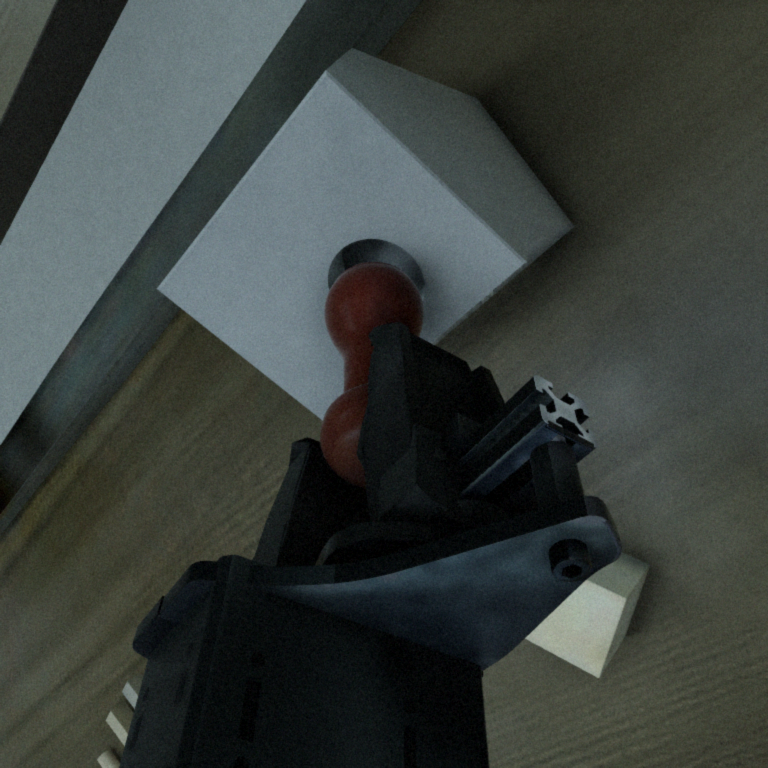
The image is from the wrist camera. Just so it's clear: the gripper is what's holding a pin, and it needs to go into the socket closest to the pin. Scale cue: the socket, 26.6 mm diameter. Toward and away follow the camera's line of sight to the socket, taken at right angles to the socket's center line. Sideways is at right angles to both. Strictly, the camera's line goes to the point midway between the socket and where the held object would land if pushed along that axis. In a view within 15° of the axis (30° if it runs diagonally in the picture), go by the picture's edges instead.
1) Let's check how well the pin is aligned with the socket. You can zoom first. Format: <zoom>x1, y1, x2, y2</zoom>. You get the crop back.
<zoom>300, 190, 470, 360</zoom>
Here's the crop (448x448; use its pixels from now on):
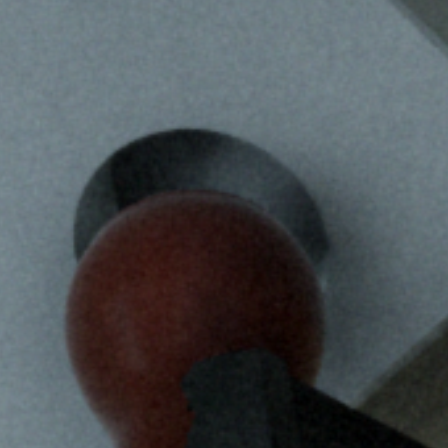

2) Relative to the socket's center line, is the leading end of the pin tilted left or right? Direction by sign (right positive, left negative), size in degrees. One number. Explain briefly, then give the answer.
Leading end at (190, 271)
10 mm back along its center line: (196, 340)
If it were straight, that would be at (170, 319)
The difference has a component of 32.4 px right
At about 10.38 px/mm, that's 32.4 / 10.38 = 3.1 mm
Its back end leans asin(3.1 / 10) = 18° that way, so its leading end points left
=> -18

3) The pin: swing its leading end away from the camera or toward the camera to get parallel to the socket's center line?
Away
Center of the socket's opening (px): (200, 251)
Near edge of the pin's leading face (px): (232, 188)
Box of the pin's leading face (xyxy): [79, 183, 301, 352]
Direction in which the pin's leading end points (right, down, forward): [-0.06, -0.75, 0.66]
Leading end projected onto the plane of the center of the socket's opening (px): (199, 252)
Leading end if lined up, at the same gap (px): (191, 270)
